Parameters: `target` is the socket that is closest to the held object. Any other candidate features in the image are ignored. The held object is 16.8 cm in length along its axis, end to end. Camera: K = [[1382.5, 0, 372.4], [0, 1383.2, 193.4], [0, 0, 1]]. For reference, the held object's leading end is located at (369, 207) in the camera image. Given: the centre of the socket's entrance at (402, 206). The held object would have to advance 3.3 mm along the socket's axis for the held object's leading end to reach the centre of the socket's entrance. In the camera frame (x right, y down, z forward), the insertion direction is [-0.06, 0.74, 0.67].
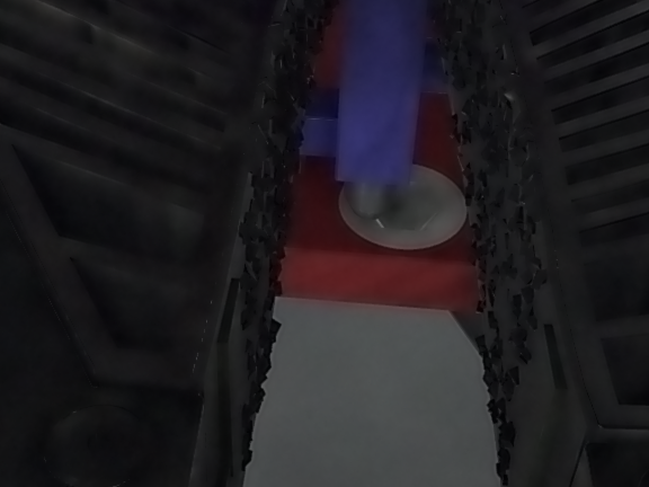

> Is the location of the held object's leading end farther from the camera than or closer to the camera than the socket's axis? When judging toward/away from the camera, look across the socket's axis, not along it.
closer
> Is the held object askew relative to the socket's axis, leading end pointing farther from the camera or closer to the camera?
farther
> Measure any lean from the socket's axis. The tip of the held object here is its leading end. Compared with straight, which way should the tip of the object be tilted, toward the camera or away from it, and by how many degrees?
Toward the camera, 5°
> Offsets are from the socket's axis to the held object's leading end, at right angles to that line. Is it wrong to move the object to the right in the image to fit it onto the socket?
No
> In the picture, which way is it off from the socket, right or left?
left
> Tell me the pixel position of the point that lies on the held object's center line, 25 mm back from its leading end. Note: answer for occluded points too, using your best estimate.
(383, 39)
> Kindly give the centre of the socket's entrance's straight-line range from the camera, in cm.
16.1 cm
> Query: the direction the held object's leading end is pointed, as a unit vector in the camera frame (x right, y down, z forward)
[-0.06, 0.68, 0.73]
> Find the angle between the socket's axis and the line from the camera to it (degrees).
48°
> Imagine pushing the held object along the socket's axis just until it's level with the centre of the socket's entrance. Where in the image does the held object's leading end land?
(367, 229)
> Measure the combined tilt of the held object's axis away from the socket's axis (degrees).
5°
